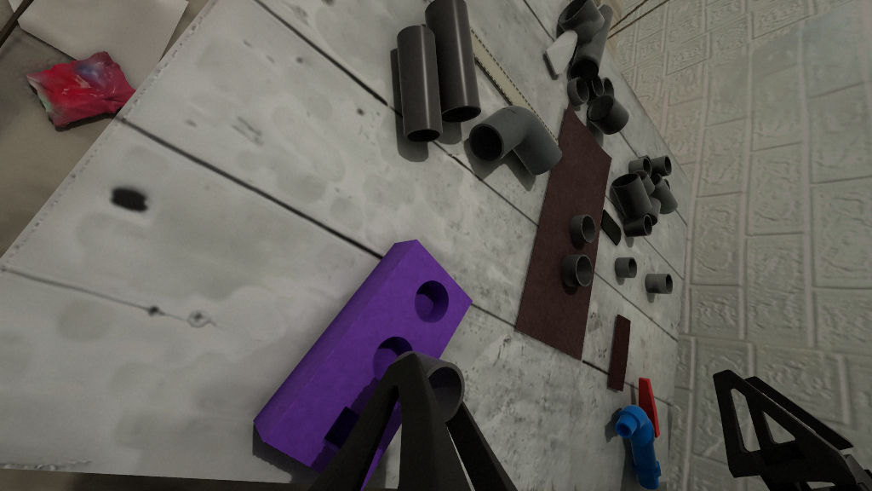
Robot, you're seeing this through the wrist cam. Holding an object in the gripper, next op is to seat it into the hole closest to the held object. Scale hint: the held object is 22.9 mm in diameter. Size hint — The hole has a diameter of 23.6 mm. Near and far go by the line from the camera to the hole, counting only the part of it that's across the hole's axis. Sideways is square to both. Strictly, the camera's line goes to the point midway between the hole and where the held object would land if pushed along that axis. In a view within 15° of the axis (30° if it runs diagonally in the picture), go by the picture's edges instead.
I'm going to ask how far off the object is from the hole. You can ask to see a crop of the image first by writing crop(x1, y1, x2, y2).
crop(320, 300, 480, 460)
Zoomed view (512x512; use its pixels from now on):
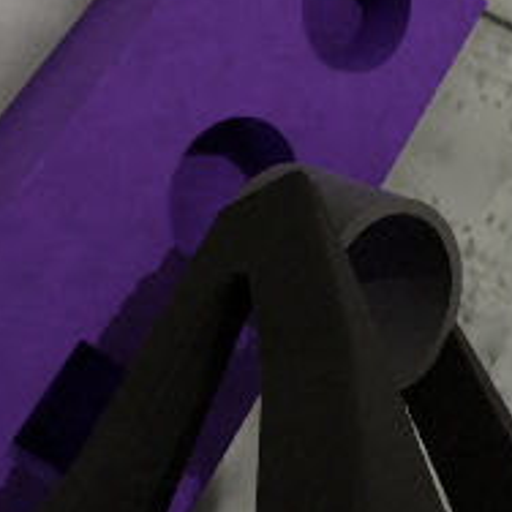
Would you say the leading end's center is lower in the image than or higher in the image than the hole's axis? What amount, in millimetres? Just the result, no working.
4.2 mm lower
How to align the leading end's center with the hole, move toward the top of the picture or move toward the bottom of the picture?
Up
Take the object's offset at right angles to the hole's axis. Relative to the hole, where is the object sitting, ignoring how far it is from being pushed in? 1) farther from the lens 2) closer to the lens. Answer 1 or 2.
2
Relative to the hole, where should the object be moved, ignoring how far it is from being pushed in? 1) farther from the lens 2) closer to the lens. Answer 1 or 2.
1
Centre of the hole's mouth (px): [235, 193]
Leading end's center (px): [285, 247]
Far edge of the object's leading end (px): [344, 271]
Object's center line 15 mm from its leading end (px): [348, 276]
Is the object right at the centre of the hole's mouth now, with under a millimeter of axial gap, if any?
No
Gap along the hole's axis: 21.5 mm
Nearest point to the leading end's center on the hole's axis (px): [311, 223]
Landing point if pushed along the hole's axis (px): [211, 213]
